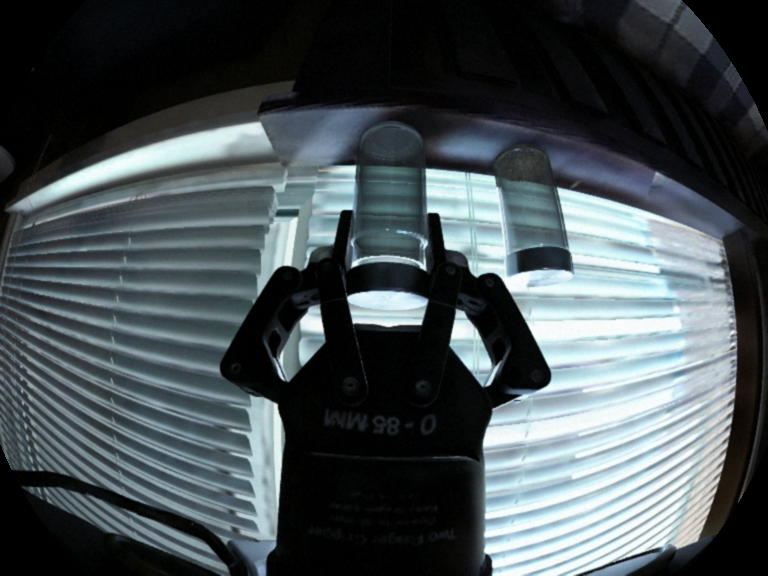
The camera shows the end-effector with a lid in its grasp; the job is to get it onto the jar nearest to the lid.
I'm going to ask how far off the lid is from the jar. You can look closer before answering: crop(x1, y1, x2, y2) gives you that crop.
crop(320, 180, 470, 330)
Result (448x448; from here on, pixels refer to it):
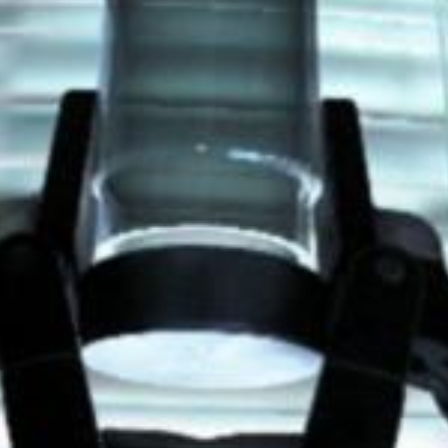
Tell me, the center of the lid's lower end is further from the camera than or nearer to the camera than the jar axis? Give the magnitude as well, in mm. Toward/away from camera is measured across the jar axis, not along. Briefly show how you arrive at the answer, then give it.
Leading end at (203, 289), jar at (202, 260)
Gap along the axis ≈ 5.1 mm
Pushed straight on, it lands at (204, 261)
Its miss has a component of 1.4 px further from the camera
Scale that way ≈ 1.58 px/mm
Offset = 1.4 / 1.58 = 0.9 mm
Answer: Further, 0.9 mm
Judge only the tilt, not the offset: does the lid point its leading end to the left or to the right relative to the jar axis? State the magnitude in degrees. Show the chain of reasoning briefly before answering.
Leading end at (203, 289)
10 mm back along its center line: (201, 343)
If it were straight, that would be at (202, 344)
The difference has a component of 0.1 px to the left
At about 5.69 px/mm, that's 0.1 / 5.69 = 0.0 mm
Its tail end leans asin(0.0 / 10) = 0° that way
Answer: 0°
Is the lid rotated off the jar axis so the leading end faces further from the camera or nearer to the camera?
Further
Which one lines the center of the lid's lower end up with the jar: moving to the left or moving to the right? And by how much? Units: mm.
Left, 0.4 mm
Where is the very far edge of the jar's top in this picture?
(201, 287)
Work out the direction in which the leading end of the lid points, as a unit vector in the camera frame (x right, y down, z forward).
[0.04, -0.96, 0.27]
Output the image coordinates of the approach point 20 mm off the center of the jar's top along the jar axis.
(198, 370)
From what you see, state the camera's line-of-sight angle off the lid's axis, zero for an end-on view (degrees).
72°
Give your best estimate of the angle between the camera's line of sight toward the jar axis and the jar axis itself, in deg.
73°
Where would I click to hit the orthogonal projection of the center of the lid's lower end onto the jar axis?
(201, 287)
